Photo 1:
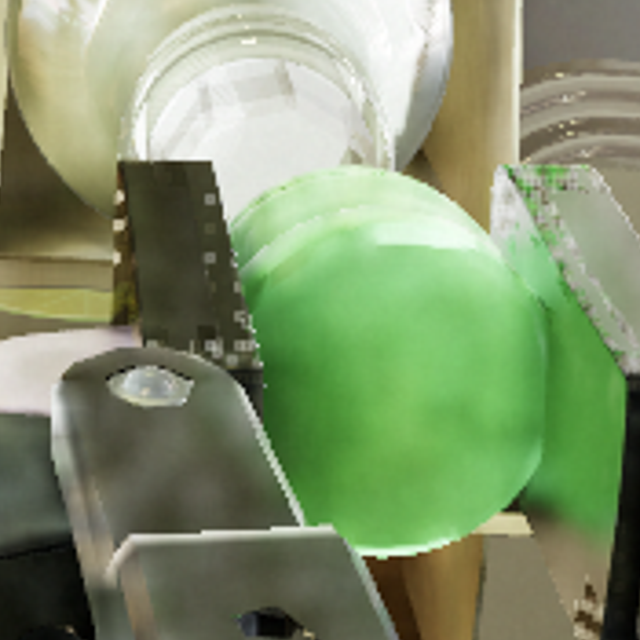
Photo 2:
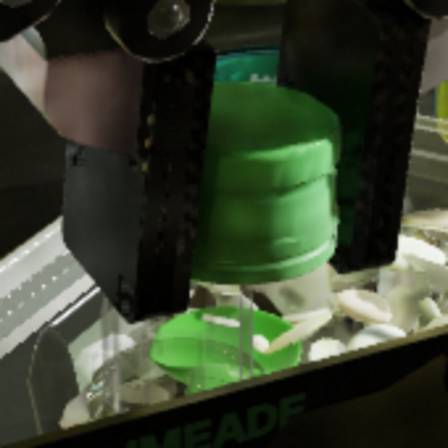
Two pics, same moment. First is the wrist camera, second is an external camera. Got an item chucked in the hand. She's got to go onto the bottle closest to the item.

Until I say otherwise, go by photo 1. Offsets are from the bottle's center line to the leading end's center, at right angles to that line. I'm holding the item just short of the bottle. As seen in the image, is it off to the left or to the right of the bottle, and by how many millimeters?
To the right, 3.4 mm
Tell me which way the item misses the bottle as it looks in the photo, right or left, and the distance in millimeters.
Right, 3.4 millimeters
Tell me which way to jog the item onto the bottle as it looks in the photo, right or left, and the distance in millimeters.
Left, 3.4 millimeters
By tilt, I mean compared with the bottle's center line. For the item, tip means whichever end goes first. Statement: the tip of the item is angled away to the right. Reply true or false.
false
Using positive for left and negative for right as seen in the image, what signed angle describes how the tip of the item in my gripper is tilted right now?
4°
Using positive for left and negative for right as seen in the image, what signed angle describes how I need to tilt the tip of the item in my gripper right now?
-4°
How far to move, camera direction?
7.2 mm toward the camera.
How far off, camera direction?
7.2 mm too far from the camera.
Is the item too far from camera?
Yes
